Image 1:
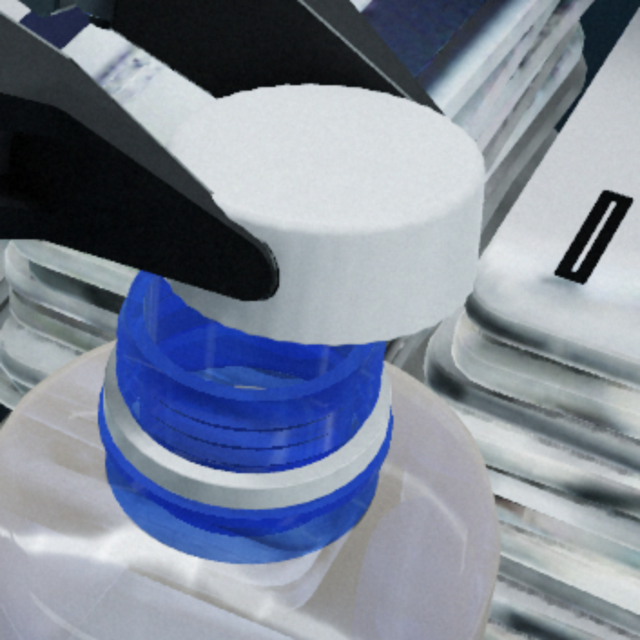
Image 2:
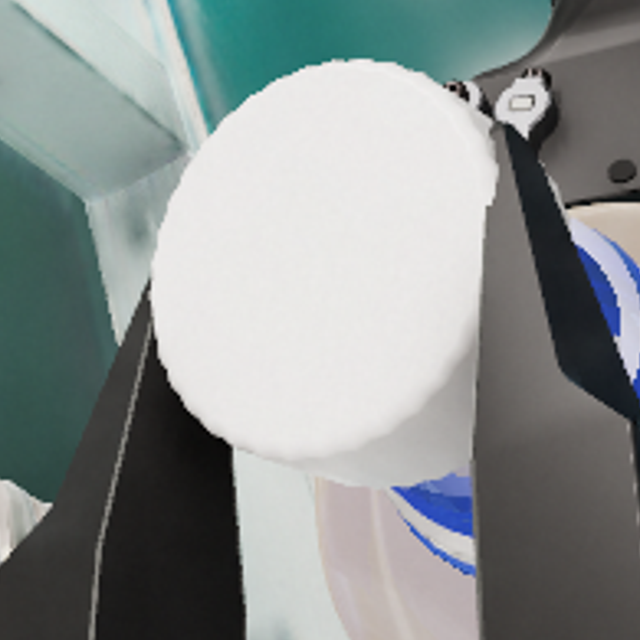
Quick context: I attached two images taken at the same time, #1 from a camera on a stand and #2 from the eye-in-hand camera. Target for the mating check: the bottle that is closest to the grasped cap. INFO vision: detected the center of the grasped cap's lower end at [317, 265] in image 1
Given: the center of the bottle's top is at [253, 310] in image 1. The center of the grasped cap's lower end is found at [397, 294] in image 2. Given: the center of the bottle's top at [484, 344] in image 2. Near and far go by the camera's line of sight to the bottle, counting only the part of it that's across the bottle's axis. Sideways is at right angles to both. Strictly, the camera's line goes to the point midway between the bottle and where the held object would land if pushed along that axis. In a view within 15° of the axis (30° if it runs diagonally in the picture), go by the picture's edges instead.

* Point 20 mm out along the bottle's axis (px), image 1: [264, 179]
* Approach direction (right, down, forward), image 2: [0.46, 0.49, 0.74]
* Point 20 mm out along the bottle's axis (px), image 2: [400, 247]
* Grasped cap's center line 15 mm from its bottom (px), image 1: [325, 150]
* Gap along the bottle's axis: 0.6 cm
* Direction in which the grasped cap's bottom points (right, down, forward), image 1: [-0.04, 0.86, 0.51]
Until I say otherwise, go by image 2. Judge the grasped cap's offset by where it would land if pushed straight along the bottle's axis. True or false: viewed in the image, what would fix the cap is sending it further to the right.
True
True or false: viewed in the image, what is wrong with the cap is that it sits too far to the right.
False
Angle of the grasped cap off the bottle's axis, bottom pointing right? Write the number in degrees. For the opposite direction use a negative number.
+12.0
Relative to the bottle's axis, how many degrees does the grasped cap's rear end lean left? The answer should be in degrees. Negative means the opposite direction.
+12.0
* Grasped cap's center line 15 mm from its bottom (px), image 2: [309, 250]
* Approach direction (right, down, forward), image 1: [-0.06, 0.73, 0.68]
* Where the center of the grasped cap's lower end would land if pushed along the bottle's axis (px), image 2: [420, 320]
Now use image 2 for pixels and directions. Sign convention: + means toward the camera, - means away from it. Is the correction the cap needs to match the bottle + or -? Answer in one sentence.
The correction is +.
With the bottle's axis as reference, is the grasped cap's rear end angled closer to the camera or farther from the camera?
Closer
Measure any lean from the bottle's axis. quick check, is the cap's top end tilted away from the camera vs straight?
no
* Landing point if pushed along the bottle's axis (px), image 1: [314, 302]
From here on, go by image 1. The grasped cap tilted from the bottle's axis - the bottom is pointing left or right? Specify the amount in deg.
Right, 1.8°
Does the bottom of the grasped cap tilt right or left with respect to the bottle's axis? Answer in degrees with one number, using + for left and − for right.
-1.8
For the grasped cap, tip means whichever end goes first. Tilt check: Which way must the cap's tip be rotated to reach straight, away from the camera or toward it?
The tip must be rotated 12.2° away from the camera.
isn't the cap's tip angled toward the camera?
yes
